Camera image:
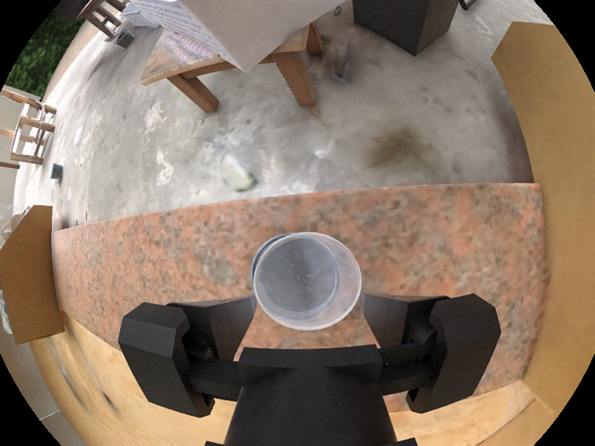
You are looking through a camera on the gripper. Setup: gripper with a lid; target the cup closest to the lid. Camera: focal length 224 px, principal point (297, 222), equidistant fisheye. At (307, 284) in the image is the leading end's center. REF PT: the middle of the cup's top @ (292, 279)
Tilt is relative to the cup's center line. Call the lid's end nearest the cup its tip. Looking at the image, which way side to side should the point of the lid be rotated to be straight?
Right

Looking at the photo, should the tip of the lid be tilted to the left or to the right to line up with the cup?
To the right.

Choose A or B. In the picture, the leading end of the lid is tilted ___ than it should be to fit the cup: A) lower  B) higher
B

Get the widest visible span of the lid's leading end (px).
105 px

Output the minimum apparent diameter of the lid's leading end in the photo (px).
94 px

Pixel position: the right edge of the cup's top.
(340, 281)

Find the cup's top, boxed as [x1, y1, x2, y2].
[249, 232, 339, 322]

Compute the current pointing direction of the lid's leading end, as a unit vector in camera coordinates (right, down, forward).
[0.04, -0.16, 0.99]

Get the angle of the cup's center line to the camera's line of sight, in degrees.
19.8°

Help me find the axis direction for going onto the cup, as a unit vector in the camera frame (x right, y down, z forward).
[0.24, 0.02, 0.97]

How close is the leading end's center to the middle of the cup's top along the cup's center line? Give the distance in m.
0.0129 m

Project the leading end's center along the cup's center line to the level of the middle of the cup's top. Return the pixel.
(310, 280)
